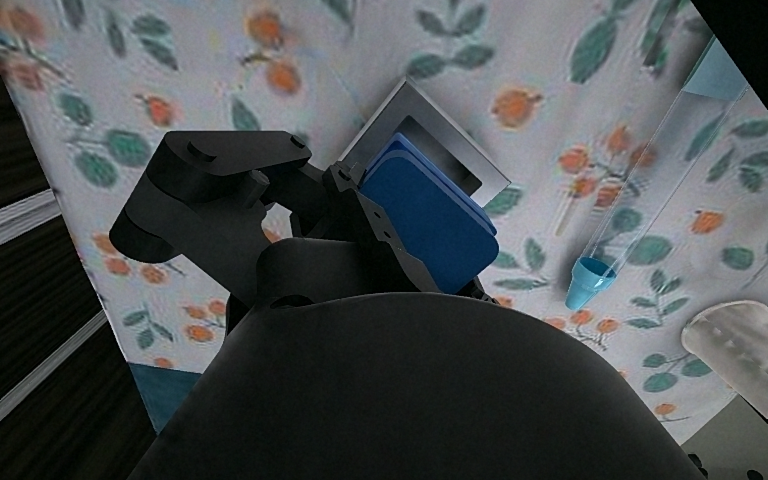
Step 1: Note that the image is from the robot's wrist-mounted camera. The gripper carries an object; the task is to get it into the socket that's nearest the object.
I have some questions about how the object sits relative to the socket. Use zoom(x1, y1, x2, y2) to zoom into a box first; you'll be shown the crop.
zoom(300, 90, 550, 340)
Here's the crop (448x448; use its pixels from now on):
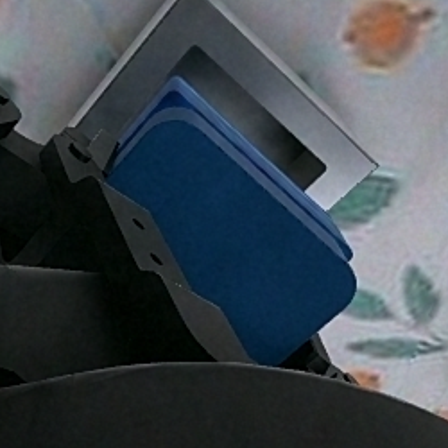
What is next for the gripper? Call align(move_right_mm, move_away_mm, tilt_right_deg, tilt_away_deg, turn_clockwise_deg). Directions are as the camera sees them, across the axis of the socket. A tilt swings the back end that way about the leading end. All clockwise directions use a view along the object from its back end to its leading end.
align(5.6, 0.2, 0, 6, 0)
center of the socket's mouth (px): (200, 175)
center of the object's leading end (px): (184, 223)
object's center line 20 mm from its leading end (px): (184, 247)
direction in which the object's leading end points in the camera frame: [0.06, -0.41, 0.91]
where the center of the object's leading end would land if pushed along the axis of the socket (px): (185, 175)
